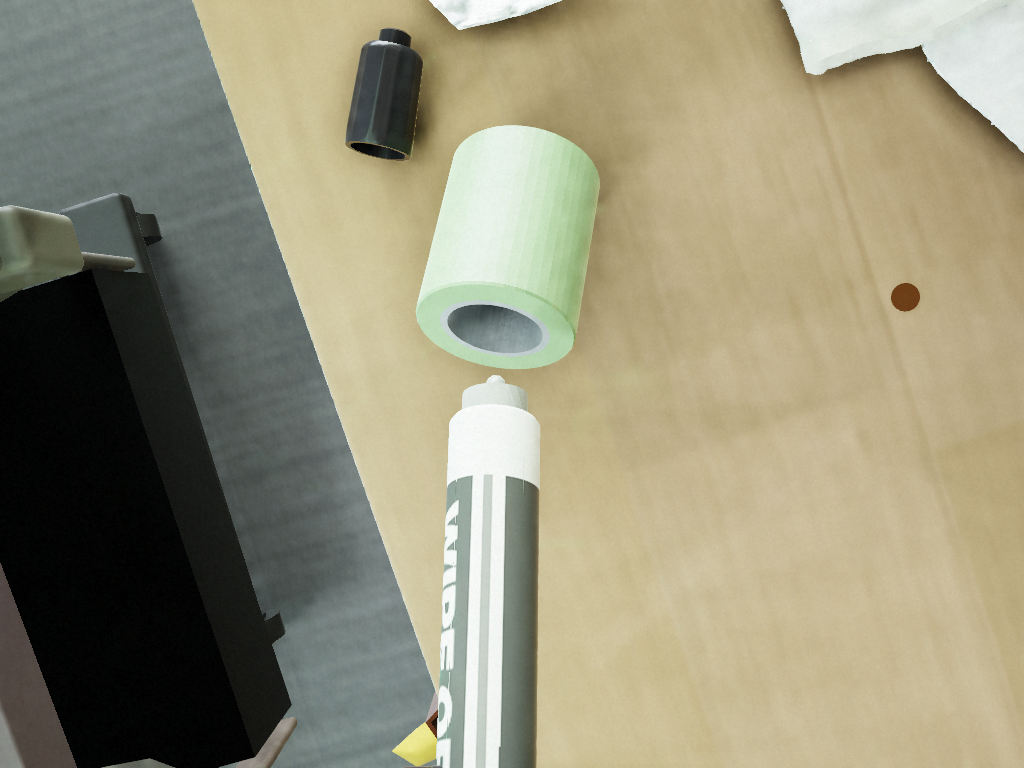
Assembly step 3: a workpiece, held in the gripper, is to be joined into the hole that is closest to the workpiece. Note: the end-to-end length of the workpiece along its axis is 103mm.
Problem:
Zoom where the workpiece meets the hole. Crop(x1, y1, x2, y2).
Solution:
crop(190, 160, 730, 700)
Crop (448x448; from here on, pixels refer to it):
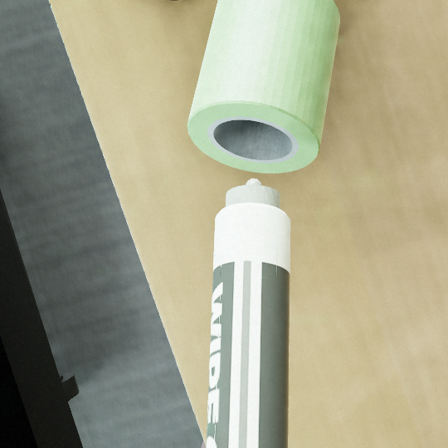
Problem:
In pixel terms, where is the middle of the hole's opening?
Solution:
(252,140)
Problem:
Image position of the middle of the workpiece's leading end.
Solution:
(253,179)
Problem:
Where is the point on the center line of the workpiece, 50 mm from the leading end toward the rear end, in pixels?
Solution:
(248,388)
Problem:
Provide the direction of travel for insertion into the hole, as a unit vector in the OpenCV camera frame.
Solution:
[0.16, -0.87, 0.46]
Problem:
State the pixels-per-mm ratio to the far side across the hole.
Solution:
2.0
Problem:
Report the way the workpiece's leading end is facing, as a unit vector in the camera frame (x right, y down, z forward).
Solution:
[0.02, -0.92, 0.40]
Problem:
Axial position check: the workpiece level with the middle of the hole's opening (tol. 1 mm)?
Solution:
No
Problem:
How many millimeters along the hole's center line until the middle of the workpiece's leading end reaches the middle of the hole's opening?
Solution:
13.8 mm
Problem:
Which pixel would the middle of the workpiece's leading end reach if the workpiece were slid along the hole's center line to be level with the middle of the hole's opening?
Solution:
(263,130)
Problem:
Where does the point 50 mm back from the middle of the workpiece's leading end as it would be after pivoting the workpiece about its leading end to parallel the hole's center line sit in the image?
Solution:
(213,381)
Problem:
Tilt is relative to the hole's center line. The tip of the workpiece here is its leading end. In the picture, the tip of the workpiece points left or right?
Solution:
left
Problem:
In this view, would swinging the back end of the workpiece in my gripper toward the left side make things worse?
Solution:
No
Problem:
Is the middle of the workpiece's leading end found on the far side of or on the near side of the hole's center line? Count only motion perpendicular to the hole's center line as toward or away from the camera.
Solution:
Near side
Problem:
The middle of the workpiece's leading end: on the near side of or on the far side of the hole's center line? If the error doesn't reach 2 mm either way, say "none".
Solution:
Near side
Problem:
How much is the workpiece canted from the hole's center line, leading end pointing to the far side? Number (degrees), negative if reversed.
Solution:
-3
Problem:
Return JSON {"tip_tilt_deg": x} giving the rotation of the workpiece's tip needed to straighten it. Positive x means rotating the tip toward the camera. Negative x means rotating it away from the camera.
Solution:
{"tip_tilt_deg": -3}
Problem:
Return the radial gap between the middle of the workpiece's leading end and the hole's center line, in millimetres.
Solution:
6.2 mm
